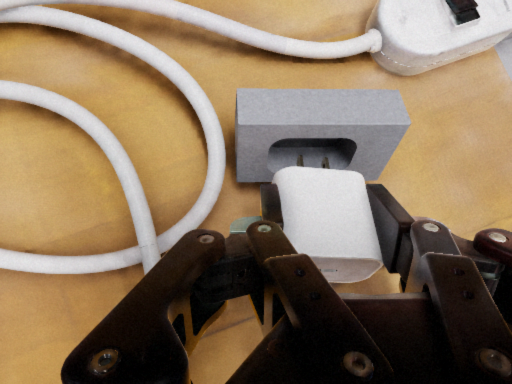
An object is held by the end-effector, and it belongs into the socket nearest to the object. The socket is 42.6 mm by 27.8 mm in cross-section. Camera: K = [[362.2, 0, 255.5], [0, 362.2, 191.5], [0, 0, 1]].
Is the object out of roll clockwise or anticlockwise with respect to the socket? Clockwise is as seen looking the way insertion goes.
Clockwise

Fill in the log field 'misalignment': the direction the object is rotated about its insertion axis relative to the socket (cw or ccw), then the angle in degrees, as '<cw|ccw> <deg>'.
cw 6

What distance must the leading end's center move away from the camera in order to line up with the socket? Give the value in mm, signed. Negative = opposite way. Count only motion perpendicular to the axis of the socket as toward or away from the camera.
-0.6

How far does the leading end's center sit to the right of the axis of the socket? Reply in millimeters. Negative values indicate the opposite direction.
0.3

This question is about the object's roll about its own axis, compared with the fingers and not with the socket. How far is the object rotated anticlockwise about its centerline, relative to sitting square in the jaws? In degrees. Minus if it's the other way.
-8

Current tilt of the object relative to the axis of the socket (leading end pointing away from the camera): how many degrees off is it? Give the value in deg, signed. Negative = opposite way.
1

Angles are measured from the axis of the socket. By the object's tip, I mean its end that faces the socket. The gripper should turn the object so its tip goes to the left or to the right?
So the tip goes to the left.
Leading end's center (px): (311, 158)
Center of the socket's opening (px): (310, 157)
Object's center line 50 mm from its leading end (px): (324, 252)
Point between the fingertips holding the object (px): (318, 201)
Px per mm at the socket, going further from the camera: 1.2
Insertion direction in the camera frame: [-0.06, -0.84, 0.54]
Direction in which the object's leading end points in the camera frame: [-0.02, -0.83, 0.55]

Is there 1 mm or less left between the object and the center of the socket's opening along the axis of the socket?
Yes
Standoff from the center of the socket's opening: 0.4 mm
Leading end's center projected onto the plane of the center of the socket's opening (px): (311, 157)
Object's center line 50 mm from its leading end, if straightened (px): (328, 253)
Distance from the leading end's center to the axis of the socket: 0.7 mm
